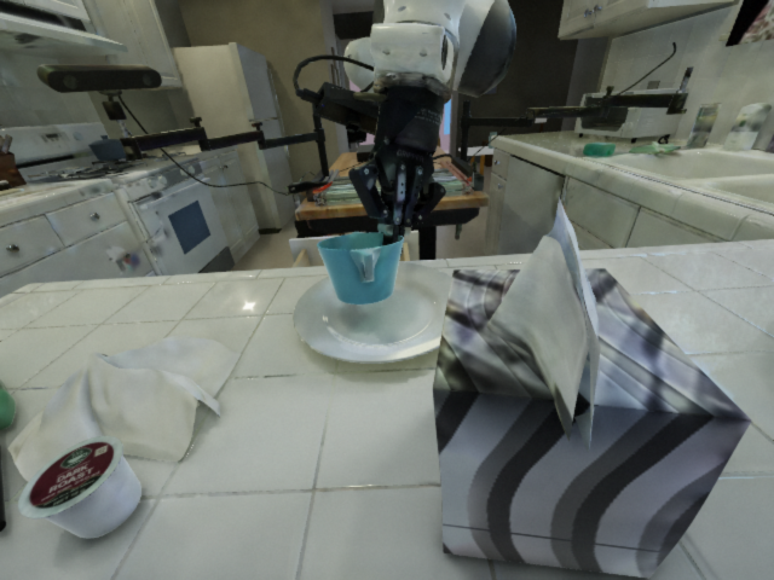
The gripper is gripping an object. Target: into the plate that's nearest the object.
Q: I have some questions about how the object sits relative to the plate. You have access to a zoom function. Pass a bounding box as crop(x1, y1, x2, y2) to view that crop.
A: crop(230, 160, 590, 520)
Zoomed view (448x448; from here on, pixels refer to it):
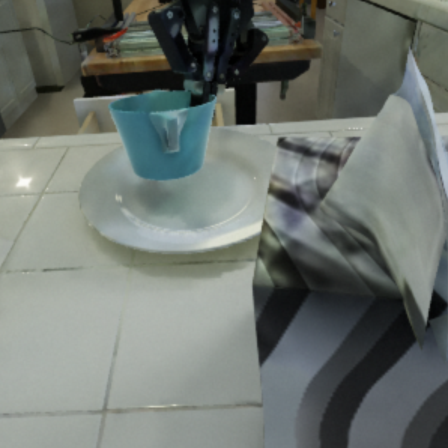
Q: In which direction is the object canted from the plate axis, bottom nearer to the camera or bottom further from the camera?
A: nearer
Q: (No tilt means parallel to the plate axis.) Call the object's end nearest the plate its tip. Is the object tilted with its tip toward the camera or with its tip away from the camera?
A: It's tilted 11.2° with its tip toward the camera.
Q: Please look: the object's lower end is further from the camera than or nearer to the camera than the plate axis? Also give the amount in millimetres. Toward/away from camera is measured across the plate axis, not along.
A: Can't tell exactly from this view: somewhere between 5 mm nearer and 7 mm further. A closer look or another angle would help.
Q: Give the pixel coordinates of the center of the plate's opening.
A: (187, 175)
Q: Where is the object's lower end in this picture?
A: (168, 168)
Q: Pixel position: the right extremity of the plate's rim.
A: (287, 164)
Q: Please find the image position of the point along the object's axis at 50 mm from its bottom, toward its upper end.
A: (163, 117)
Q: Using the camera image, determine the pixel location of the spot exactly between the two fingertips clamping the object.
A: (200, 120)
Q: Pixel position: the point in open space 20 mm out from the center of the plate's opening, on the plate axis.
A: (185, 157)
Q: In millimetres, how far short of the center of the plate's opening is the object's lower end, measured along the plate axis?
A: 11 mm
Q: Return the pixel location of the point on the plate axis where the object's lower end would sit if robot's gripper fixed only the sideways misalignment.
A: (186, 165)
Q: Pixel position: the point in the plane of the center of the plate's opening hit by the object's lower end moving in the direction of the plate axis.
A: (169, 178)
